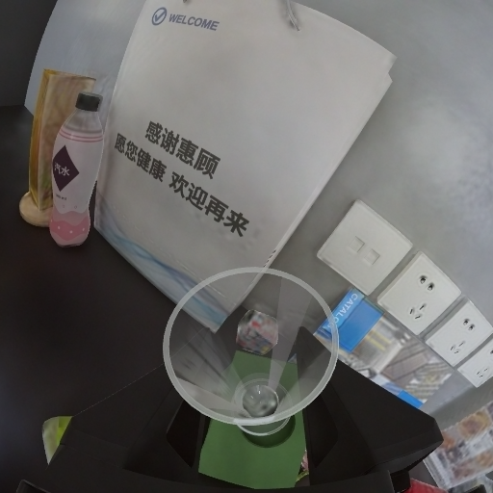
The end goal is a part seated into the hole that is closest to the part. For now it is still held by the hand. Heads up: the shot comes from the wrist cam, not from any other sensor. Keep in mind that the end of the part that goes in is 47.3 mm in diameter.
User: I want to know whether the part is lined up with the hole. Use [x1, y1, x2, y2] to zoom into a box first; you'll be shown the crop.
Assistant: [180, 300, 370, 490]
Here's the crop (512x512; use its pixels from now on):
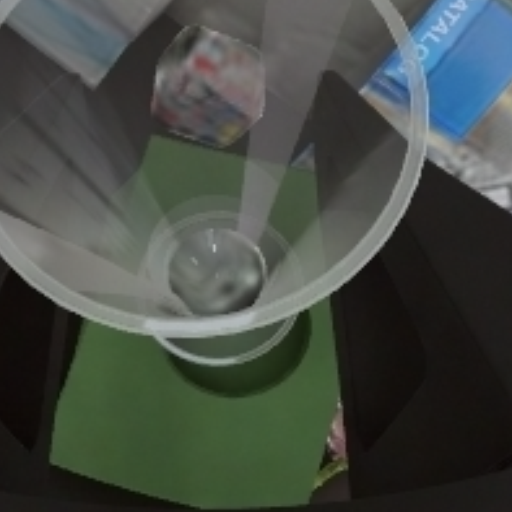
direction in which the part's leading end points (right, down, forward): [0.08, 0.72, 0.69]
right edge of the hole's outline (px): (311, 323)
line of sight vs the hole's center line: 1°
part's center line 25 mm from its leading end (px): (216, 274)

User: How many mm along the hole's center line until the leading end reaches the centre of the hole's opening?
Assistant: Unclear when looking along the axis: probably 25 to 49 mm. A look from the side would settle it.
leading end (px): (219, 287)
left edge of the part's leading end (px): (135, 288)

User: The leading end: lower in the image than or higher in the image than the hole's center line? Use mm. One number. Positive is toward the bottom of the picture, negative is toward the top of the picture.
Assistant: -12.4

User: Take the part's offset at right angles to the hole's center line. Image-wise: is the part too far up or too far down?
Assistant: Too far up
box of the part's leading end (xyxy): [136, 212, 302, 365]
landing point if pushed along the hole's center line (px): (219, 293)

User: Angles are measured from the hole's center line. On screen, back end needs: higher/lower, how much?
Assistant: Lower, 4°

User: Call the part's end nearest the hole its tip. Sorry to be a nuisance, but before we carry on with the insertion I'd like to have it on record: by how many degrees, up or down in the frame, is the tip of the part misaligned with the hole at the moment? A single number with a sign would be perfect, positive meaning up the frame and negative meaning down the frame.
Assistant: -4°

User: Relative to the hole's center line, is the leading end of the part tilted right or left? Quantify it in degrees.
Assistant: 1° right
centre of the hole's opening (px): (235, 328)
